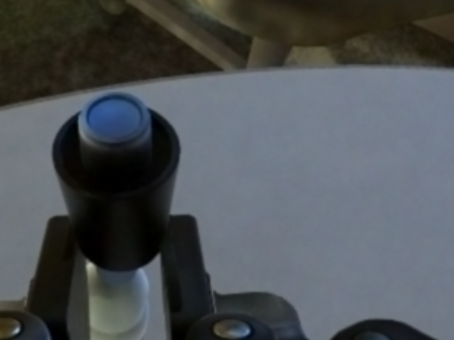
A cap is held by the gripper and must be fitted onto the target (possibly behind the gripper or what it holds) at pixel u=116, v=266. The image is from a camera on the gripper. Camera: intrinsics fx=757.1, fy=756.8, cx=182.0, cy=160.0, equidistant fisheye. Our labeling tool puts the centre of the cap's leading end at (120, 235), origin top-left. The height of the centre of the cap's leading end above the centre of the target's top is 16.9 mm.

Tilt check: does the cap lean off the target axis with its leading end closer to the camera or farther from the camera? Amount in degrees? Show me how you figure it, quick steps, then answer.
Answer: If it were straight, the cap would be seen about 28° from end-on
It's seen about 33° from end-on
Its back end leans 33 - 28 = 5° farther from the camera, so its leading end points closer to the camera
So: 5 degrees closer
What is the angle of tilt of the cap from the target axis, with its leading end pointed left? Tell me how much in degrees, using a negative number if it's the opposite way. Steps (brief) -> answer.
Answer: Leading end at (120, 235)
30 mm back along its center line: (114, 118)
If it were straight, that would be at (135, 135)
The difference has a component of 23.8 px left
At about 7.17 px/mm, that's 23.8 / 7.17 = 3.3 mm
Its back end leans asin(3.3 / 30) = 6° that way, so its leading end points right
So: -6
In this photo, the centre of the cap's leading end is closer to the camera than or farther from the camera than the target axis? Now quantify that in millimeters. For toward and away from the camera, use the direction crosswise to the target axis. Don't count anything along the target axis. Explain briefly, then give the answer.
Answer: Leading end at (120, 235), target at (116, 266)
Gap along the axis ≈ 16.9 mm
Pushed straight on, it lands at (115, 275)
Its miss has a component of 9.5 px closer to the camera
Scale that way ≈ 4.71 px/mm
Offset = 9.5 / 4.71 = 2.0 mm
So: 2.0 mm closer
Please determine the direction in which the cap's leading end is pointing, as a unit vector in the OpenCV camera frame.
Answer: [-0.03, 0.63, 0.78]
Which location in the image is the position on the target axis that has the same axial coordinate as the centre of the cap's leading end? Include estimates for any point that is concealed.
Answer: (122, 225)
